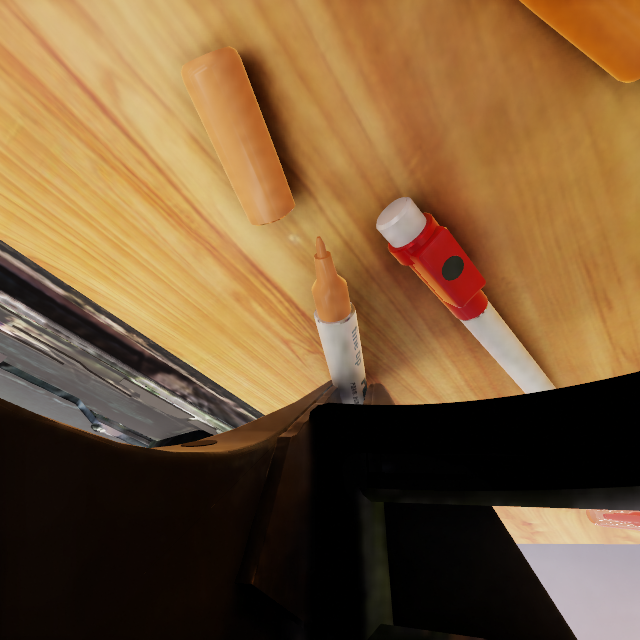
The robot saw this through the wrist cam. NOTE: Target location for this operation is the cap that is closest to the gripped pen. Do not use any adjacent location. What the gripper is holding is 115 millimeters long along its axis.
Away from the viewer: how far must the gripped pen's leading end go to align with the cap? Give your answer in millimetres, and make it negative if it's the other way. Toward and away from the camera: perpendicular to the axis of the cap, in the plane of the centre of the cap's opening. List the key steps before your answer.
Leading end at x=318, y=237, cap at x=272, y=213
Gap along the axis ≈ 6.7 mm
Pushed straight in, it lands at x=310, y=211
Its miss has a component of 12.0 px toward the viewer
Scale that way ≈ 1.47 px/mm
Offset = 12.0 / 1.47 = 8.2 mm
=> 8.2
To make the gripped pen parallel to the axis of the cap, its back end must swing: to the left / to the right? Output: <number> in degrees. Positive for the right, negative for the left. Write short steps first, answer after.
Leading end at x=318, y=237
50 mm back along its center line: x=345, y=365
If it were straight, that would be at x=359, y=360
The difference has a component of 14.3 px to the left
At about 2.79 px/mm, that's 14.3 / 2.79 = 5.1 mm
Its back end leans asin(5.1 / 50) = 6° that way, so its leading end points to the right
=> 6
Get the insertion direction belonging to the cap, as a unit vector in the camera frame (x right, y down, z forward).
[-0.29, -0.70, -0.65]
